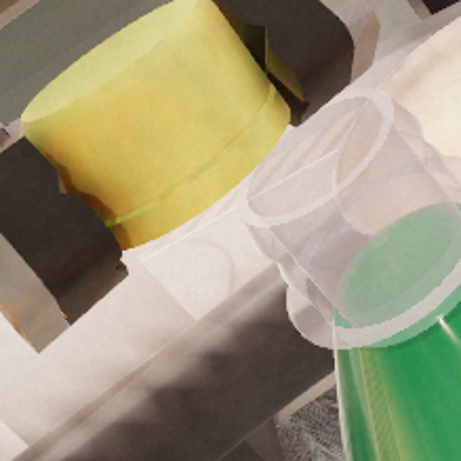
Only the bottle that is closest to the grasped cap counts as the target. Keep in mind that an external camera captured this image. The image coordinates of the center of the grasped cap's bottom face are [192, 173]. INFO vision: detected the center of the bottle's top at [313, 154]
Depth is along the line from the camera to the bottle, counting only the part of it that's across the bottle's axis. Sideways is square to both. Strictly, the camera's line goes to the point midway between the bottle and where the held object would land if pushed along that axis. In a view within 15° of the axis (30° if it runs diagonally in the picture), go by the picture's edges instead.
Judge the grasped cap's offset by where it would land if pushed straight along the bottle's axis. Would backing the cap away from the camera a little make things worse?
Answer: Yes

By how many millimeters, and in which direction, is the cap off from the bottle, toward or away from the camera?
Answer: 7 mm away from the camera

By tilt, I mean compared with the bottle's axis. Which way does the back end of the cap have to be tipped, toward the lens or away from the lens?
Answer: Toward the lens

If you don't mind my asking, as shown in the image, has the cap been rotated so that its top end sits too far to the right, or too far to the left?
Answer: Its top end sits 5° too far to the right.

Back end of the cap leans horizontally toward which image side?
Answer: Right
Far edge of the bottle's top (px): [285, 127]
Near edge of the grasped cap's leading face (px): [213, 204]
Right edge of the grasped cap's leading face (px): [286, 104]
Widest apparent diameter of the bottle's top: 196 px
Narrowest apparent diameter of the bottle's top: 86 px
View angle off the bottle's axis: 64 degrees
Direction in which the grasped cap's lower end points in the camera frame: [0.54, 0.81, 0.24]
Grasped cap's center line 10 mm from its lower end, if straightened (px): [146, 119]
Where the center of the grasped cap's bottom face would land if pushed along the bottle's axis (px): [220, 204]
